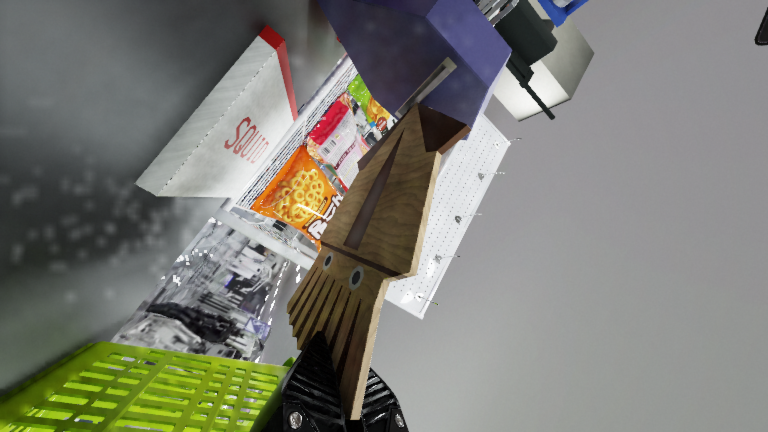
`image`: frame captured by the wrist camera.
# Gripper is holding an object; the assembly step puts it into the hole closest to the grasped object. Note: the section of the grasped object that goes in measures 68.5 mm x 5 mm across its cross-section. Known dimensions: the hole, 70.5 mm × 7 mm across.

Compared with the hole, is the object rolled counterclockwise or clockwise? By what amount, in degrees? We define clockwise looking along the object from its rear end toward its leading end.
12° clockwise
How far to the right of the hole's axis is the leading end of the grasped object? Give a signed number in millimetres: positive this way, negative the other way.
+3.6
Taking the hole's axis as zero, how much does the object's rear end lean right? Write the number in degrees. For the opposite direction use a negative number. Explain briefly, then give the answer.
Leading end at [418, 103]
50 mm back along its center line: [395, 155]
If it were straight, that would be at [386, 151]
The difference has a component of 9.5 px right
At about 1.32 px/mm, that's 9.5 / 1.32 = 7.2 mm
Its rear end leans asin(7.2 / 50) = 8° that way, so its leading end points left
Answer: +8
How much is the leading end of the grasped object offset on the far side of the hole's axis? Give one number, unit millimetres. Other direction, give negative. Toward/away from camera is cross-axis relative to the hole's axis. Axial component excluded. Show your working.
Leading end at [418, 103], hole at [419, 95]
Gap along the axis ≈ 1.2 mm
Pushed straight in, it lands at [419, 102]
Its miss has a component of 5.7 px to the far side
Scale that way ≈ 0.87 px/mm
Offset = 5.7 / 0.87 = 6.6 mm
Answer: +6.6
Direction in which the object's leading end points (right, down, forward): [0.39, -0.89, 0.21]
